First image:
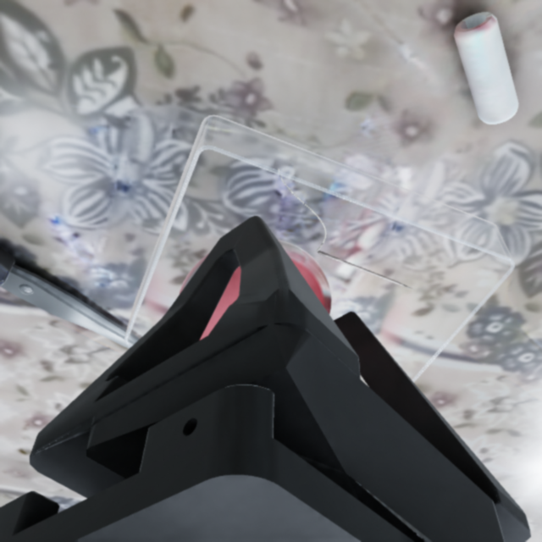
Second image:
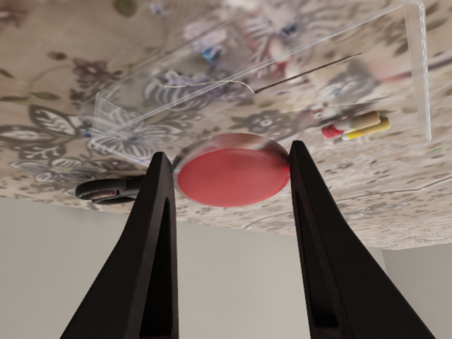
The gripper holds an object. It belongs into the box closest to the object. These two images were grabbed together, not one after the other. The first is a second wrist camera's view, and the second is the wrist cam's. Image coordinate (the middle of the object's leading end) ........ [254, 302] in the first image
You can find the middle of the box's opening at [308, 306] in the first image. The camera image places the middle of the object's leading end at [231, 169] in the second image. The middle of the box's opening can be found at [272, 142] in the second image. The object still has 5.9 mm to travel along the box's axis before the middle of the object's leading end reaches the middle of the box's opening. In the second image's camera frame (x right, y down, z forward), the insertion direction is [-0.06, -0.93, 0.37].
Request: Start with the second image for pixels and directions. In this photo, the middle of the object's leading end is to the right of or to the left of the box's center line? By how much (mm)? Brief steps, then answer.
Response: Leading end at [231, 169], box at [272, 142]
Gap along the axis ≈ 5.9 mm
Pushed straight in, it lands at [230, 155]
Its miss has a component of 43.2 px to the left
Scale that way ≈ 2.55 px/mm
Offset = 43.2 / 2.55 = 16.9 mm
=> Left, 16.9 mm

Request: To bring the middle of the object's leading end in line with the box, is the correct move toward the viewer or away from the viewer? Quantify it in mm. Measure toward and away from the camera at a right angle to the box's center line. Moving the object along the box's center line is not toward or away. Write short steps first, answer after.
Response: The second image: leading end at [231, 169], box at [272, 142]
The first image: leading end at [254, 302], box at [308, 306]
Let g be the gap along the axis, d the offset away from the second image's camera, and s the offset to the right in the second image
s ≈ -16.9 mm
In the second image it looks 8.4 mm out along the axis: 0.9 g + 0.43 d + 0.03 s = 8.4
In the first image it looks -16.9 mm across the axis (right is positive): -0.8 d + 0.6 s = -16.9
Solving: g = 5.9 mm, d = 8.4 mm
=> Toward, 8.4 mm

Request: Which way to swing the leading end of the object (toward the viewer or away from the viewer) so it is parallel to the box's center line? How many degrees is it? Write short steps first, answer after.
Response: Leading end at [231, 169]
10 mm back along its center line: [232, 191]
If it were straight, that would be at [232, 193]
The difference has a component of 1.6 px toward the viewer
At about 0.8 px/mm, that's 1.6 / 0.8 = 2.0 mm
Its tail end leans asin(2.0 / 10) = 12° that way, so its leading end points away from the viewer
=> Toward, 12°
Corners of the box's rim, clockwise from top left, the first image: [202, 145], [516, 263], [381, 416], [124, 344]
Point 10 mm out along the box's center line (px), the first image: [309, 328]
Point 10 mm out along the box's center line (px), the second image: [275, 166]
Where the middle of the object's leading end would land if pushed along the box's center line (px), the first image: [254, 290]
